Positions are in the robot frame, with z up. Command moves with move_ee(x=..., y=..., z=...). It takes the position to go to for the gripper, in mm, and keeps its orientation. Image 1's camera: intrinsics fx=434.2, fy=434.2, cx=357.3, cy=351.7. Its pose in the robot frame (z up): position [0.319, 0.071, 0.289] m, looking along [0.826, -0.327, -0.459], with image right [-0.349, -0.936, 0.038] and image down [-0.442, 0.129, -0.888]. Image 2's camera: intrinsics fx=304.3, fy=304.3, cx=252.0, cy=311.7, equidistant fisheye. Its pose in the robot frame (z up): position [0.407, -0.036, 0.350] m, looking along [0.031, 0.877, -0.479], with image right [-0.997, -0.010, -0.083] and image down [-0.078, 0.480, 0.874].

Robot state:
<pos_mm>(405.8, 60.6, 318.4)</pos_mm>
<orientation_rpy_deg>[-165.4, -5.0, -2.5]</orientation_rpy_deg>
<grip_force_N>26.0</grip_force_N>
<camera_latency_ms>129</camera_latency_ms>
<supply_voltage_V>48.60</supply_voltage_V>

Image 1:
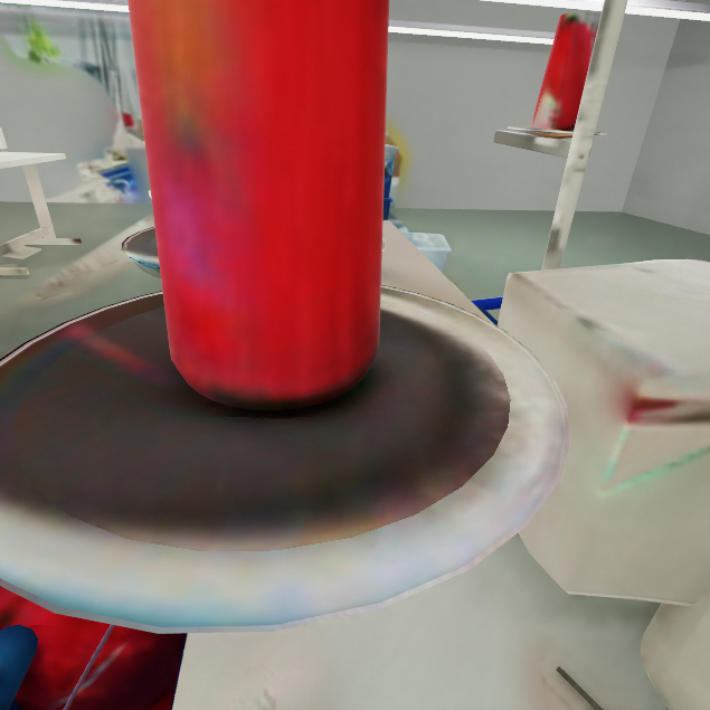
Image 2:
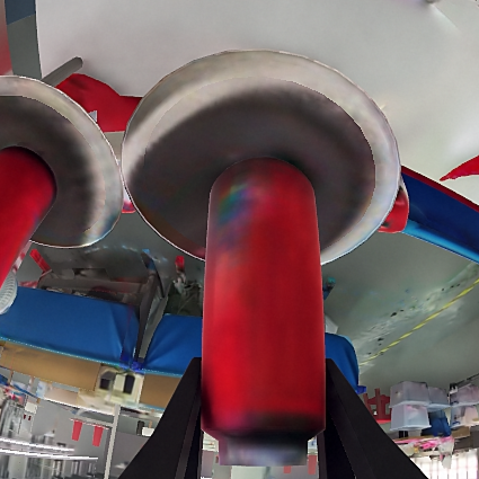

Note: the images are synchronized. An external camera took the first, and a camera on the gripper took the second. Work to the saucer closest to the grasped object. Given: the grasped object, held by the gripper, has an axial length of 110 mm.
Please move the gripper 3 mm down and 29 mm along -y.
move_ee(x=405.8, y=31.6, z=315.4)
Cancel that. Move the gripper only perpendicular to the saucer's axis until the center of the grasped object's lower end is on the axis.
move_ee(x=408.3, y=59.4, z=318.4)
